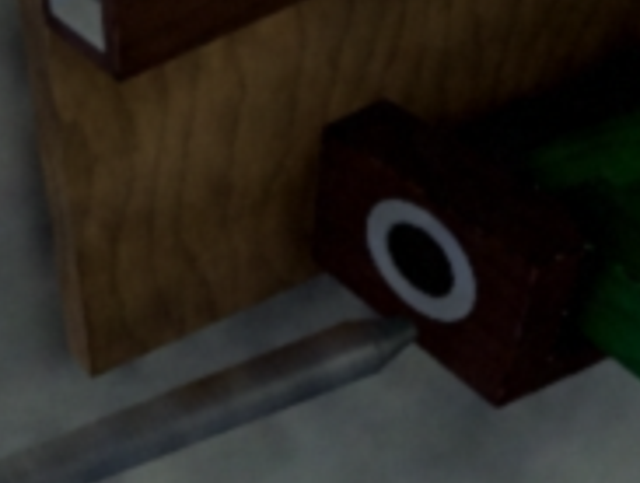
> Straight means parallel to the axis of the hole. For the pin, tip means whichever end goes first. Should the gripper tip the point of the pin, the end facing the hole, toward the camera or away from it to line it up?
Away from it
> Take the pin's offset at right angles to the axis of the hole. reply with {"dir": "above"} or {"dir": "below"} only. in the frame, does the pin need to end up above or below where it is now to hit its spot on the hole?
{"dir": "above"}
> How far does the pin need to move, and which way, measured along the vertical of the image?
8.6 mm toward the top
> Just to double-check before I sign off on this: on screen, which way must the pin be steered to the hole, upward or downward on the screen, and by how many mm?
Upward, 8.6 mm
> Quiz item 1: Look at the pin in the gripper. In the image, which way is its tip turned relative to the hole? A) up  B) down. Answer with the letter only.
B
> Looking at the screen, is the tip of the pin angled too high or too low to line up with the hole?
Too low
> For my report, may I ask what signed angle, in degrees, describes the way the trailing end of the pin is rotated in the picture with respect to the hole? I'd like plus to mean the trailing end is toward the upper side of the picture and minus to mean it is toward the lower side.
+3°
